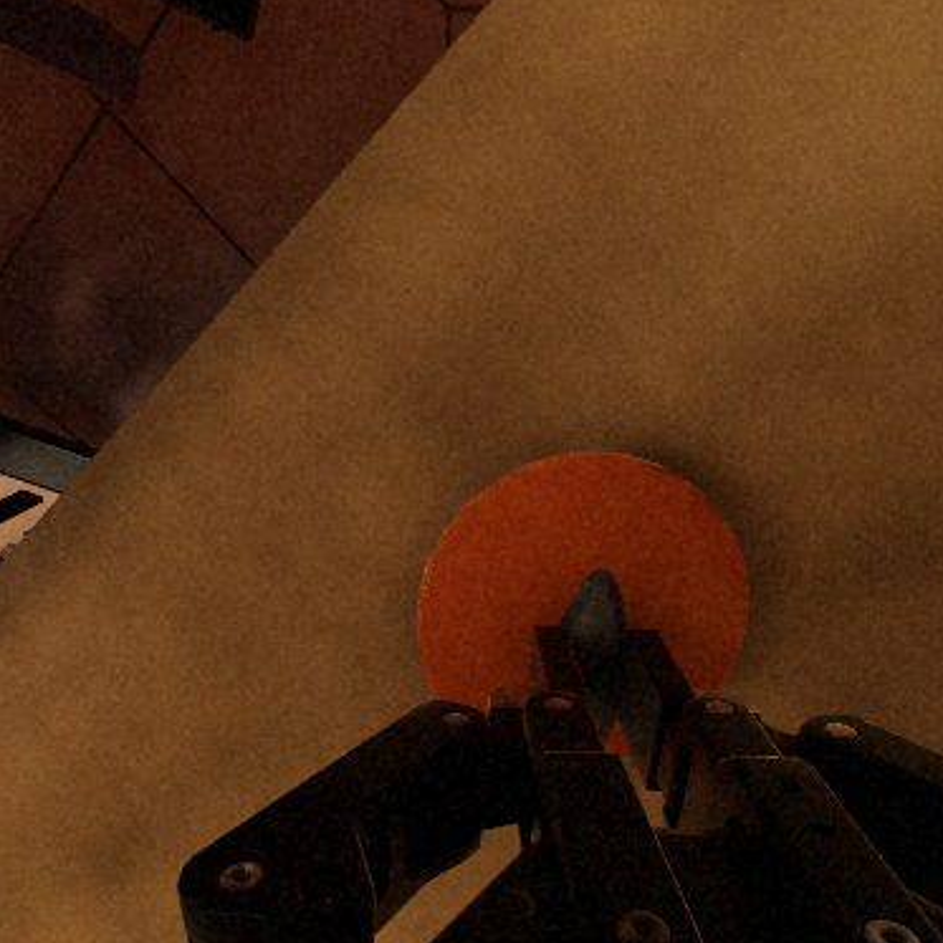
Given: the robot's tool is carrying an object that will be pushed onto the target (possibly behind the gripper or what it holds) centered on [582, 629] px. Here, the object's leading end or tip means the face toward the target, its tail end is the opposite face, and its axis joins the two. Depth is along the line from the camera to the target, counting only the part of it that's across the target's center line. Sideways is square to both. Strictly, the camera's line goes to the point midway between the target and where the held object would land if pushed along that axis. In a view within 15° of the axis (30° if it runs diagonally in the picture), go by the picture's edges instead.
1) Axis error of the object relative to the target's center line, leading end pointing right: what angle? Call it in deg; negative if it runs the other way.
0
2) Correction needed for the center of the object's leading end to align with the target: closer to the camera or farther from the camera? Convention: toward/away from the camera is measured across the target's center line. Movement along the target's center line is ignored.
closer
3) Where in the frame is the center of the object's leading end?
(586, 671)
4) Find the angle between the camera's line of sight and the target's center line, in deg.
23°
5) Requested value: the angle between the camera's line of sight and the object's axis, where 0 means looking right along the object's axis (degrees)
25°
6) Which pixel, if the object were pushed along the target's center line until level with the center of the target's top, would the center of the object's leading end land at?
(586, 669)
